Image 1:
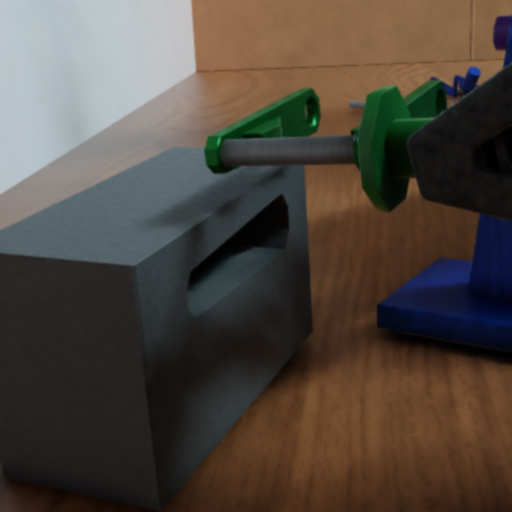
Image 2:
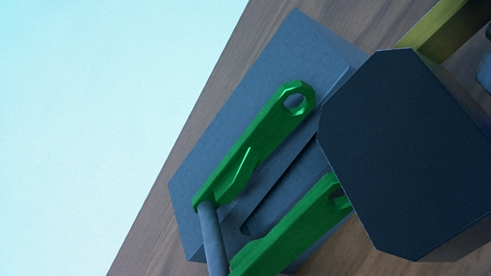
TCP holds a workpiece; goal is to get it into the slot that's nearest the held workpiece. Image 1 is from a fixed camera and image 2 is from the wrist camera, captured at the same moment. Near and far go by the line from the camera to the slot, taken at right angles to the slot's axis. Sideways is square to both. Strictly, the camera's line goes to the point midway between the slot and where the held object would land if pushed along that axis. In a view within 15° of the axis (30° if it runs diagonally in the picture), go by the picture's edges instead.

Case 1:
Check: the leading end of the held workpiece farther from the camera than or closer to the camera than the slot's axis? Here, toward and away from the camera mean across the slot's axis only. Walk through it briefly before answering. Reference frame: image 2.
Image 2: leading end at (246, 150), slot at (293, 181)
Image 1: leading end at (262, 130), slot at (244, 253)
Let g be the gap along the axis, d the offset away from image 2's camera, and s the offset to the right in image 2
s ≈ -10.8 mm
In image 2 it looks -18.0 mm out along the axis: 0.79 g + 0.61 d + 0.02 s = -18.0
In image 1 it looks -36.1 mm across the axis (down is positive): 0.98 d + 0.19 s = -36.1
Solving: g = 4.3 mm, d = -34.7 mm
Final answer: Closer
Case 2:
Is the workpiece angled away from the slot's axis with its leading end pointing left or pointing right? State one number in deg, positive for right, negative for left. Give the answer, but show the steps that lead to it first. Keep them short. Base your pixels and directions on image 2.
Leading end at (246, 150)
30 mm back along its center line: (267, 214)
If it were straight, that would be at (276, 212)
The difference has a component of 8.4 px left
At about 3.18 px/mm, that's 8.4 / 3.18 = 2.6 mm
Its rear end leans asin(2.6 / 30) = 5° that way, so its leading end points right
Final answer: +5
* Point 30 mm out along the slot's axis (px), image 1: (340, 262)
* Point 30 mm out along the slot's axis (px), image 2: (324, 237)
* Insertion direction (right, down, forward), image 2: [-0.31, -0.63, 0.71]
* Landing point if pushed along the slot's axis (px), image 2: (243, 142)
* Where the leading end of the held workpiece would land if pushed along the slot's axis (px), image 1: (249, 129)
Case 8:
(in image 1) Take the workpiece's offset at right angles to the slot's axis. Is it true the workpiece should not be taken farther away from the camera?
No
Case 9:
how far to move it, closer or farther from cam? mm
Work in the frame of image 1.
farther, 1.1 mm
